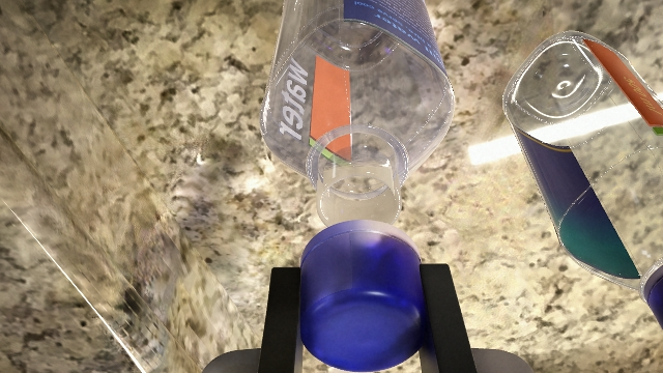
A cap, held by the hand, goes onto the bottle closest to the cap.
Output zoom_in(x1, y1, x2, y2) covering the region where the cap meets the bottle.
zoom_in(210, 63, 520, 373)
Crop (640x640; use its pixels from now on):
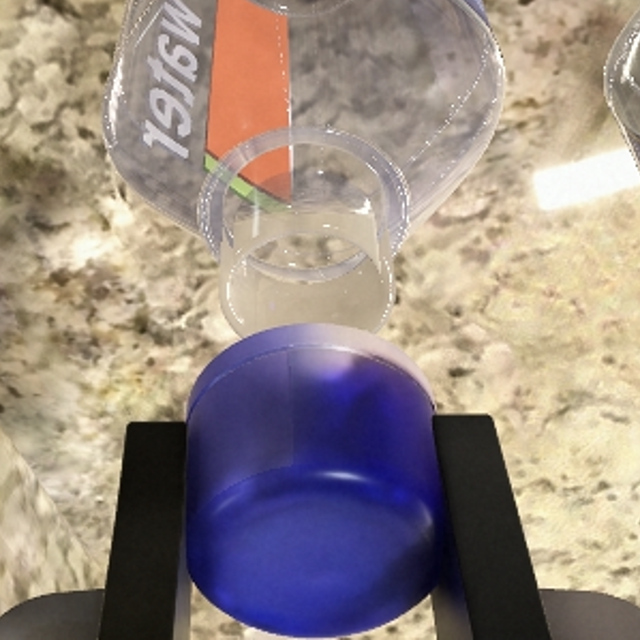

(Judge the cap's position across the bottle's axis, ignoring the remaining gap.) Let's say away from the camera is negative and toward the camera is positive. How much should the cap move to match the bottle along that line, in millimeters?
-2.6 mm

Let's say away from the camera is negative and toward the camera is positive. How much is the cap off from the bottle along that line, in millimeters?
+2.6 mm

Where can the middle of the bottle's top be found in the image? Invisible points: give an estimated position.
(307, 294)

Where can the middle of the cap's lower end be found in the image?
(310, 416)

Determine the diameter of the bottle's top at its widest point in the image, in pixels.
178 px

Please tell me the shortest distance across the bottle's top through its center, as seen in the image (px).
137 px

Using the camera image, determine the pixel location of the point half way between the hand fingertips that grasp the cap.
(312, 480)

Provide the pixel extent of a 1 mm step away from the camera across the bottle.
5.5

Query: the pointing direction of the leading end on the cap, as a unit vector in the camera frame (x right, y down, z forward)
[0.00, -0.60, 0.80]

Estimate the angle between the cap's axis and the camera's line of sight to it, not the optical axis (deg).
44.7°

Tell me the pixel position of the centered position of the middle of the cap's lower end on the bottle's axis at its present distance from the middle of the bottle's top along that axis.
(312, 431)

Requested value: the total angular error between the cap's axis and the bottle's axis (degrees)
0.6°

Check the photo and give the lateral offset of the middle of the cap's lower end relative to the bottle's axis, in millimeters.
2.6 mm
